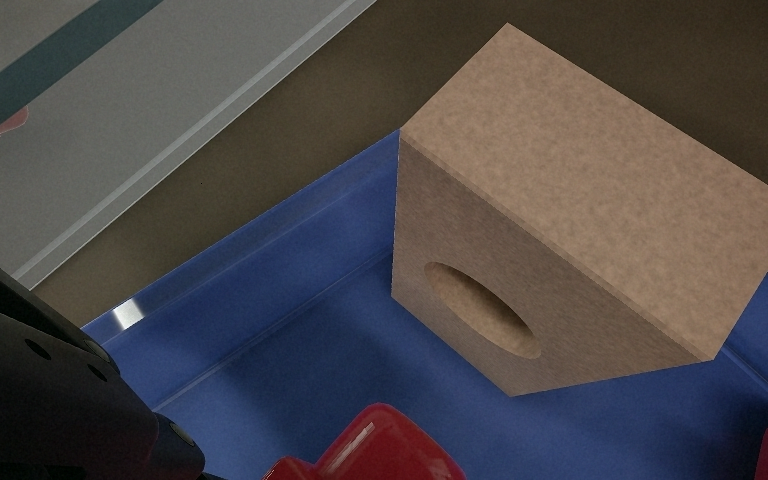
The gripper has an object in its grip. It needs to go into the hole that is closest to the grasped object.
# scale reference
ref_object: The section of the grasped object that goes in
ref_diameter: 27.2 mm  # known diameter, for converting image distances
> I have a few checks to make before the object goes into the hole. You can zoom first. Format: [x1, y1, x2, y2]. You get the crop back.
[340, 120, 700, 480]
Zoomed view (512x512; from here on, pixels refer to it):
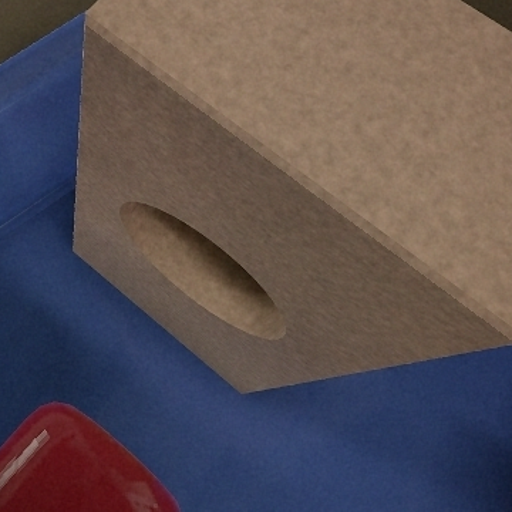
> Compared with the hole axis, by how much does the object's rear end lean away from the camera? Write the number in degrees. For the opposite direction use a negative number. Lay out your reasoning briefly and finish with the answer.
If it were straight, the object would be seen about 88° from end-on
It's seen about 87° from end-on
Its rear end leans 88 - 87 = 1° toward the camera, so its leading end points away from the camera
Final answer: -1
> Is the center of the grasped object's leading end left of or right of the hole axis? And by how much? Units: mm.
7.7 mm right
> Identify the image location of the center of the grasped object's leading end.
[122, 449]
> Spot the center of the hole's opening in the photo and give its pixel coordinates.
[197, 271]
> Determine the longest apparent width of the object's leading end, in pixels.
173
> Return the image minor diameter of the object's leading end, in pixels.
10
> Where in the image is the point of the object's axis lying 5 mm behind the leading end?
[100, 478]
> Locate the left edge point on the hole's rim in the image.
[119, 209]
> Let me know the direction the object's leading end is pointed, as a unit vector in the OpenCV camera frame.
[0.65, -0.70, 0.29]
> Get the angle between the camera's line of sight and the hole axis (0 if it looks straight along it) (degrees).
74
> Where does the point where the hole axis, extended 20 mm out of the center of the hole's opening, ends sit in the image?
[117, 370]
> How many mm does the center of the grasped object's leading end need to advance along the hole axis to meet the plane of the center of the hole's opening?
28.1 mm
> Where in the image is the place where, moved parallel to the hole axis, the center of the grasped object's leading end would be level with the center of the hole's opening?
[237, 302]
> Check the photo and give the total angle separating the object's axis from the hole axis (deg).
2
